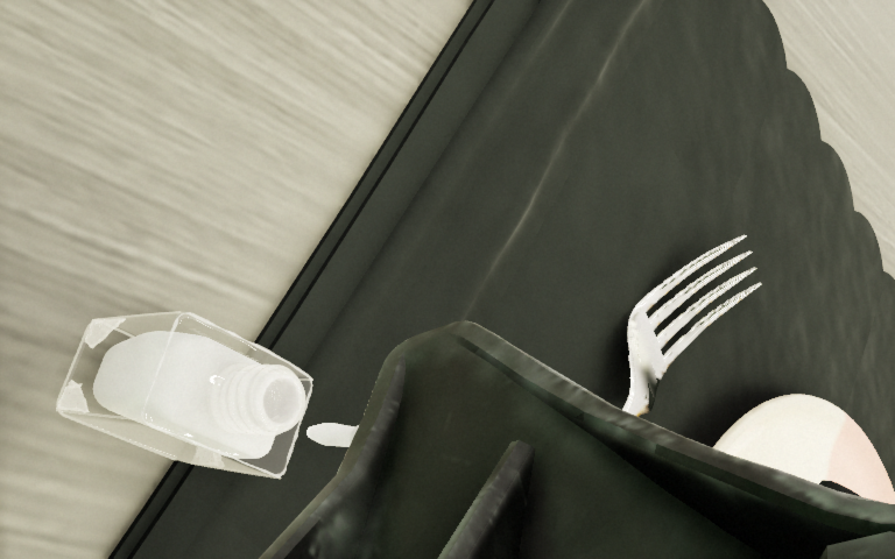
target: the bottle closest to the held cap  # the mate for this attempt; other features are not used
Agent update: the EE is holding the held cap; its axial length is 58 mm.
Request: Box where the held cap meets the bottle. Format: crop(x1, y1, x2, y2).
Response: crop(220, 330, 380, 490)
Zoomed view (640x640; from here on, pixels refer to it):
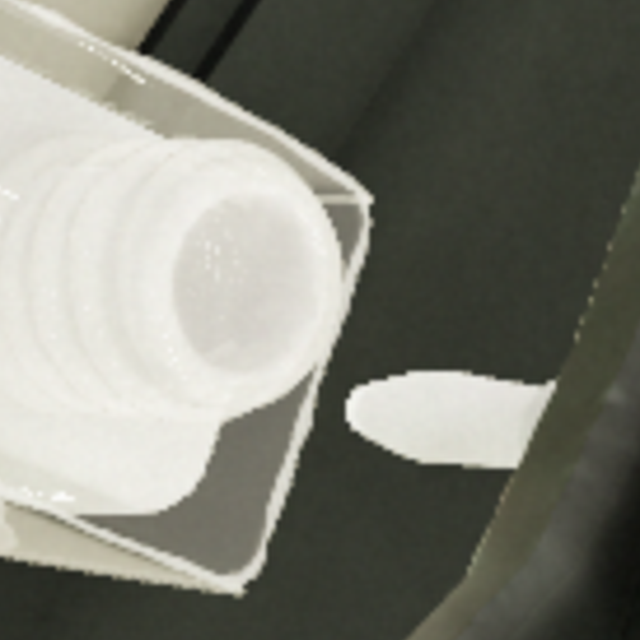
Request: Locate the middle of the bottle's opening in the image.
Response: [248, 283]
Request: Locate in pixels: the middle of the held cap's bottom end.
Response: [368, 408]
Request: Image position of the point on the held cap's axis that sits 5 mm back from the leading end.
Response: [446, 417]
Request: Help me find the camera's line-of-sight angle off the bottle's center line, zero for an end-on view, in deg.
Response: 38.0
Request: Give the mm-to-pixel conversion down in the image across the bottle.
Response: 24.4
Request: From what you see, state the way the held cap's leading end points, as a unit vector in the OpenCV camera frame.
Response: [-0.71, 0.02, 0.70]
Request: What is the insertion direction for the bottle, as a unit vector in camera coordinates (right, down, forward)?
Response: [-0.73, 0.04, 0.69]
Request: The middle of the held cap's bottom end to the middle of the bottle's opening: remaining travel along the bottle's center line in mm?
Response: 3.1 mm
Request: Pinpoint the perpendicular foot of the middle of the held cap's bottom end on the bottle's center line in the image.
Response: [295, 286]
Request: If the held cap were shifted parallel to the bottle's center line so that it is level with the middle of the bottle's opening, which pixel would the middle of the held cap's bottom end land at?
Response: [321, 404]
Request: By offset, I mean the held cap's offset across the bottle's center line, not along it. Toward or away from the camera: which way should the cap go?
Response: Toward the camera
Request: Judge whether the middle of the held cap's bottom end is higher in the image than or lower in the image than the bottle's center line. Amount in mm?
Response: 4.8 mm lower
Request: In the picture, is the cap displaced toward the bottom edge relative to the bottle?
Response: Yes
